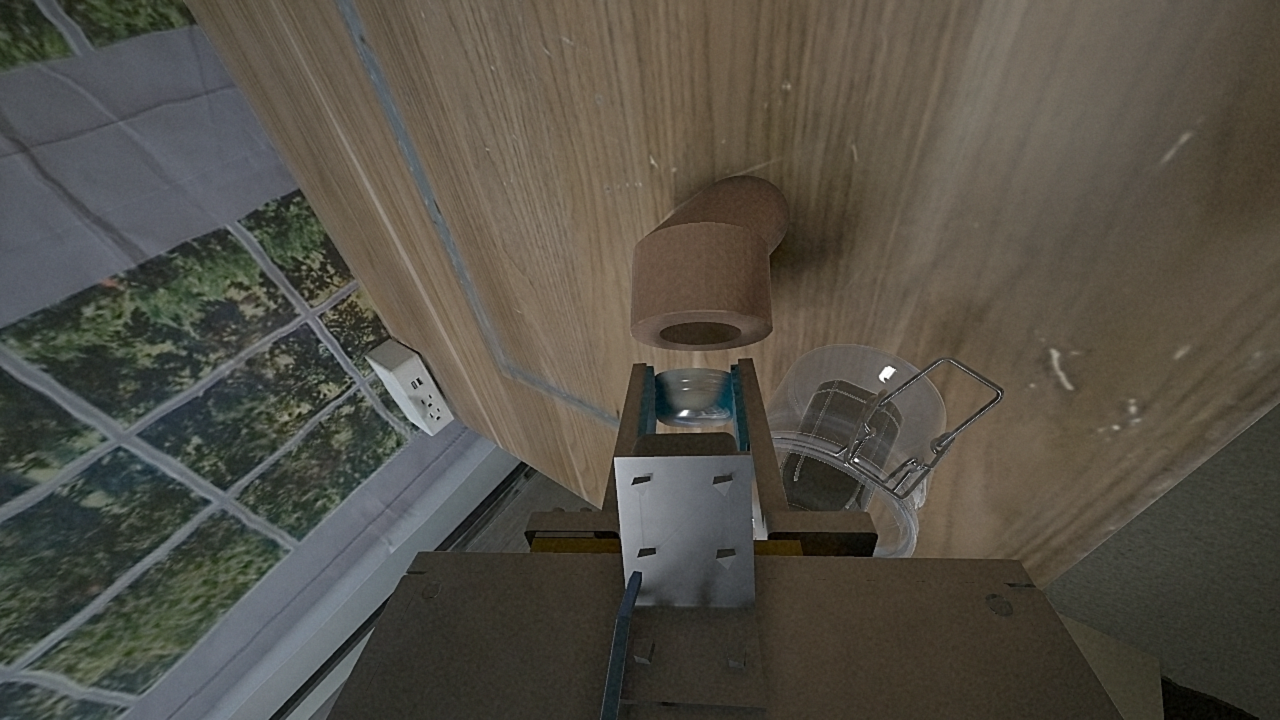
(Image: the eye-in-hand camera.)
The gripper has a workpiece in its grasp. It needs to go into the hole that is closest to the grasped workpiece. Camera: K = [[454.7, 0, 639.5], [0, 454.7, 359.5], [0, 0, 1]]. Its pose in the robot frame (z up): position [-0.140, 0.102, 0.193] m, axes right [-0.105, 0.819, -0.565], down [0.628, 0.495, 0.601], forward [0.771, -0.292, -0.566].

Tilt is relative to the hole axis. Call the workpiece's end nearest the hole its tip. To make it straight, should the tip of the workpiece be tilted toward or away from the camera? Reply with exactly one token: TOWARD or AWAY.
TOWARD
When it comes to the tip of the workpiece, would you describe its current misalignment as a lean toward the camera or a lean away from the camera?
Away
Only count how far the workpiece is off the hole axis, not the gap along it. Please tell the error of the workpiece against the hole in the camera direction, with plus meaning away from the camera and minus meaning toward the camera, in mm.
+3.5 mm
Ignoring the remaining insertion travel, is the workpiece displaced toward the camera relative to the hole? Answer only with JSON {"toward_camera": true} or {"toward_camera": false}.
{"toward_camera": false}
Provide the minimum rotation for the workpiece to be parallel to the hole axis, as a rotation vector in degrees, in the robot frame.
[0, 2, -1]
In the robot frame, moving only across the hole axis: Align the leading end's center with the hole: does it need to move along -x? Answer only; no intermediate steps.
Yes
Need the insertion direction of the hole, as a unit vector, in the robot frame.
[-0.44, -0.53, -0.72]
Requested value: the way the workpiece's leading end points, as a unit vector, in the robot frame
[-0.41, -0.54, -0.73]
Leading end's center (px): (693, 377)
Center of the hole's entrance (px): (700, 334)
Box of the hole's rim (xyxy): [659, 321, 741, 344]
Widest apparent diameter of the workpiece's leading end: 78 px
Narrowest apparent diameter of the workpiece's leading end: 17 px
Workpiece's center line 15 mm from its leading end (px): (694, 412)
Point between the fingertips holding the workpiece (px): (693, 383)
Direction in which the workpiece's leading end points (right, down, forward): [0.01, -0.97, 0.26]
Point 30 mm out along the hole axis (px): (700, 403)
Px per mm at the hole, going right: 2.3
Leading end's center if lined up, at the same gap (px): (700, 375)
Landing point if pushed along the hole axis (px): (693, 336)
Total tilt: 2°
